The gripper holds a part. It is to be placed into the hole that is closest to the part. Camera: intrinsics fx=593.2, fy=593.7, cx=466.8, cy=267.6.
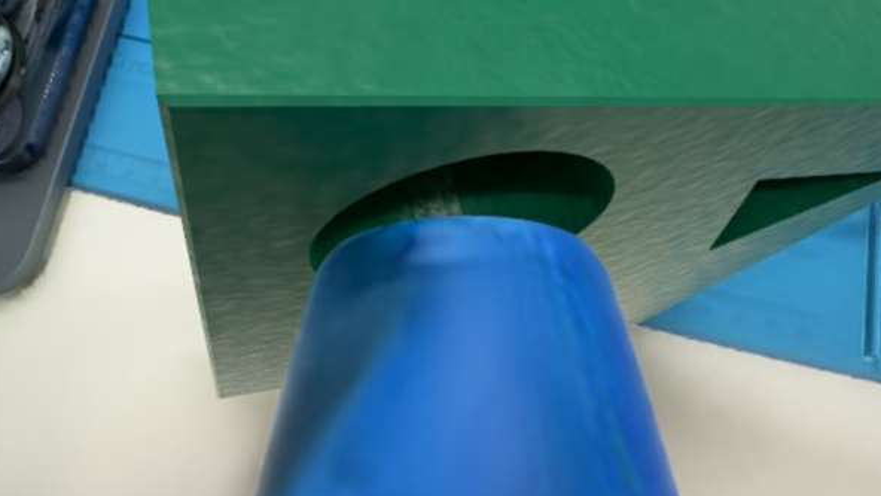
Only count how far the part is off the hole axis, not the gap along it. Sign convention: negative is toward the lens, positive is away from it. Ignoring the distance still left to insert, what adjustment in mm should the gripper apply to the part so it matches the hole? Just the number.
12
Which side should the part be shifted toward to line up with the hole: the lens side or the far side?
the far side
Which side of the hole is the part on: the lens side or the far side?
the lens side
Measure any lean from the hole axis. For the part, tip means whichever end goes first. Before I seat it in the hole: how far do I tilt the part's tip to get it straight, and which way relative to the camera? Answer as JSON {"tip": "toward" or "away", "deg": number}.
{"tip": "toward", "deg": 2}
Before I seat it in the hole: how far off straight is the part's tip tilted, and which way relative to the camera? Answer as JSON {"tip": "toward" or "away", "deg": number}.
{"tip": "away", "deg": 2}
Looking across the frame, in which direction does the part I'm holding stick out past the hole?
To the left.
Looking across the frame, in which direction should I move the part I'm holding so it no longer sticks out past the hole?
To the right.
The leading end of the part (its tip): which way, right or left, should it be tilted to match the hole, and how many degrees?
Left, 12°
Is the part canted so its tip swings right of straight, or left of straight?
Right
